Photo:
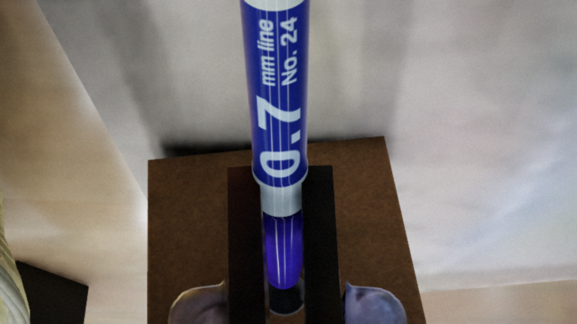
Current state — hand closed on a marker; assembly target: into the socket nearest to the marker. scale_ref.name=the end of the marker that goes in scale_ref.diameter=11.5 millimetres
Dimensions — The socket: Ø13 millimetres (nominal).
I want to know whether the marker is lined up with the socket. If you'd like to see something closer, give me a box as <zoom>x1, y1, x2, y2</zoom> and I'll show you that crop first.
<zoom>220, 184, 360, 324</zoom>
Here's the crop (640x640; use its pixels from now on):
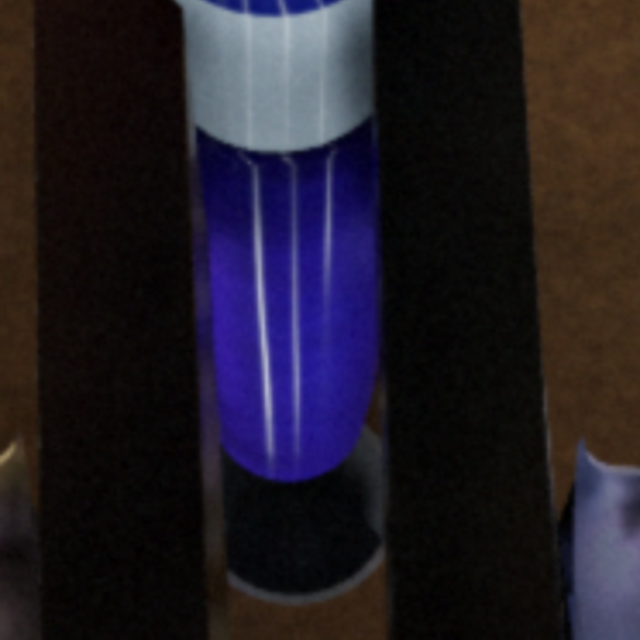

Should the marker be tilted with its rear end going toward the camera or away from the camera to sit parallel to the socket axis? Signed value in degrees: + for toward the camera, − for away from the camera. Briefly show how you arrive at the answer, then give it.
If it were straight, the marker would be seen about 21° from end-on
It's seen about 24° from end-on
Its rear end leans 24 - 21 = 3° away from the camera, so its leading end points toward the camera
=> 3

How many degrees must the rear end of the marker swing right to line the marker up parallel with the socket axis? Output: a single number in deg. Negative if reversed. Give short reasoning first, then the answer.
Leading end at (289, 410)
30 mm back along its center line: (282, 179)
If it were straight, that would be at (276, 205)
The difference has a component of 7.7 px right
At about 18.7 px/mm, that's 7.7 / 18.7 = 0.4 mm
Its rear end leans asin(0.4 / 30) = 1° that way, so its leading end points left
=> -1

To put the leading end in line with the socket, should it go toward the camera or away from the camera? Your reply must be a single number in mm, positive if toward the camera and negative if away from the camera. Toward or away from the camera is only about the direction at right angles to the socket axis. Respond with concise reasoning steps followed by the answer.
Leading end at (289, 410), socket at (295, 500)
Gap along the axis ≈ 17.0 mm
Pushed straight in, it lands at (295, 503)
Its miss has a component of 3.0 px toward the camera
Scale that way ≈ 14.27 px/mm
Offset = 3.0 / 14.27 = 0.2 mm
=> -0.2
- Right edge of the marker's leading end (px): (367, 405)
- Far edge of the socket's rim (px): (289, 408)
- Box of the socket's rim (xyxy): [198, 409, 392, 594]
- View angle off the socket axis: 20°
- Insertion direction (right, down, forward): [0.02, 0.52, 0.86]
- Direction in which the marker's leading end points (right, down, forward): [0.01, 0.56, 0.83]
